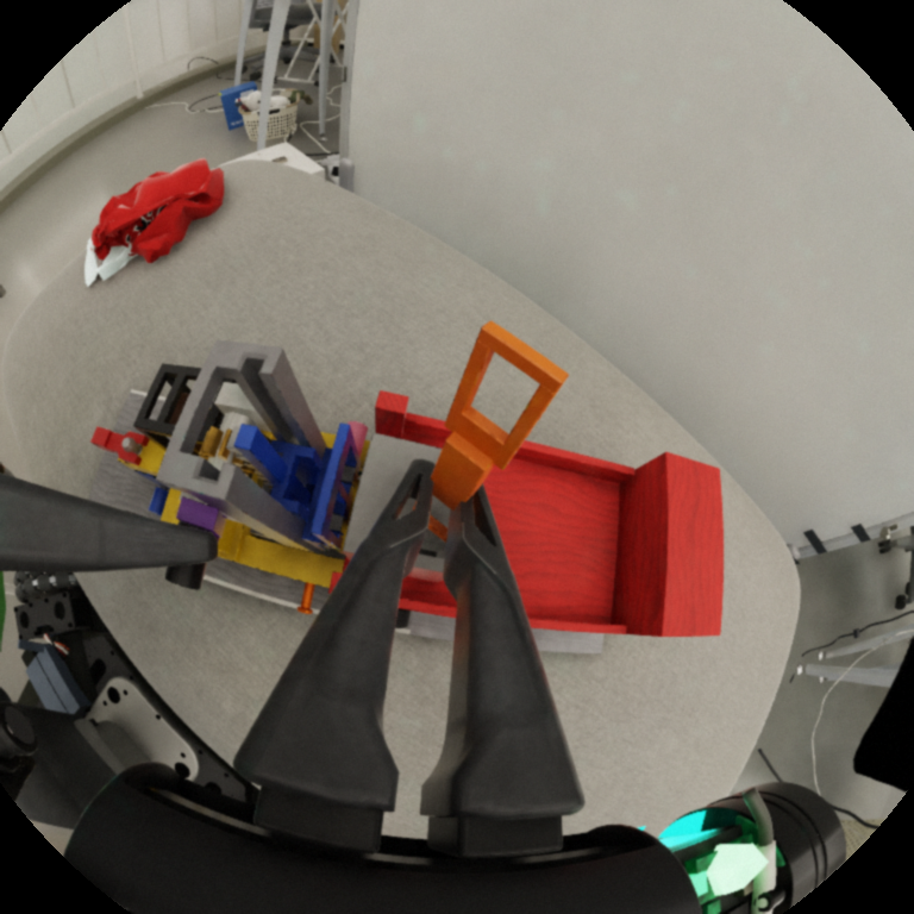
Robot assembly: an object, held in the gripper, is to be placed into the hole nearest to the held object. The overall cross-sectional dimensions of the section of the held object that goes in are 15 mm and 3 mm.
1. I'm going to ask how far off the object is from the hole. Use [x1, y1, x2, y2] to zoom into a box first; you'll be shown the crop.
[320, 410, 500, 590]
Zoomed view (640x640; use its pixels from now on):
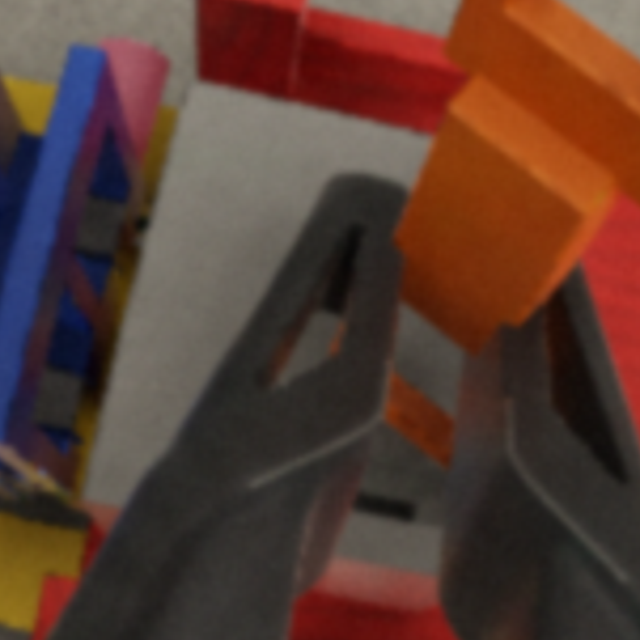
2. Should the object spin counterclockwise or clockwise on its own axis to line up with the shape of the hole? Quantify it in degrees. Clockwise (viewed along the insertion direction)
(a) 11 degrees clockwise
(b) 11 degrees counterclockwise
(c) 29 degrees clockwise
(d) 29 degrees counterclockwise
d
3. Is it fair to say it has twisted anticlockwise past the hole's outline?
No
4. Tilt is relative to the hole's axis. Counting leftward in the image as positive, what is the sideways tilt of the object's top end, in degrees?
-3°
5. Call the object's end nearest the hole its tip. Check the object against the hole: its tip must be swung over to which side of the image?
Right
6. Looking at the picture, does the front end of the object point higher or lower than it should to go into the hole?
lower
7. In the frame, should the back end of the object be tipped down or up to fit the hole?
down
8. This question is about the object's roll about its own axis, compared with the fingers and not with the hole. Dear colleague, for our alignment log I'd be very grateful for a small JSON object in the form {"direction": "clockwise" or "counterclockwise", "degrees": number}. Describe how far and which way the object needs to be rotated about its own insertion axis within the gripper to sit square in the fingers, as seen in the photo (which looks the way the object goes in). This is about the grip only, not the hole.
{"direction": "counterclockwise", "degrees": 28}
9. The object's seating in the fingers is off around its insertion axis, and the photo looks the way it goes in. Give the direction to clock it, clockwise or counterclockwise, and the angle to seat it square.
counterclockwise, 28°
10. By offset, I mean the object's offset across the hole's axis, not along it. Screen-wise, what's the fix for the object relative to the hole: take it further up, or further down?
Take it further down on the screen.
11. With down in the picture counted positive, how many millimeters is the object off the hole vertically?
-5.7 mm
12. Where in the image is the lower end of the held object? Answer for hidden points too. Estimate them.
(400, 413)
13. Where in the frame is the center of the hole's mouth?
(354, 480)
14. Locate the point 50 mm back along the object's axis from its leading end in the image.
(574, 84)
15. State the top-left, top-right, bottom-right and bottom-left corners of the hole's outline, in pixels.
(262, 429), (457, 471), (447, 529), (249, 488)
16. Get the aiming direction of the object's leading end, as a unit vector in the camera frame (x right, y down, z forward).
[-0.24, 0.51, 0.82]
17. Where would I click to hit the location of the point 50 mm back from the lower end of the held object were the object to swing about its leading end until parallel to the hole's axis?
(534, 234)
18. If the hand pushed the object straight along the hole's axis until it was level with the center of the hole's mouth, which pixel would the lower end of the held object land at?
(397, 417)
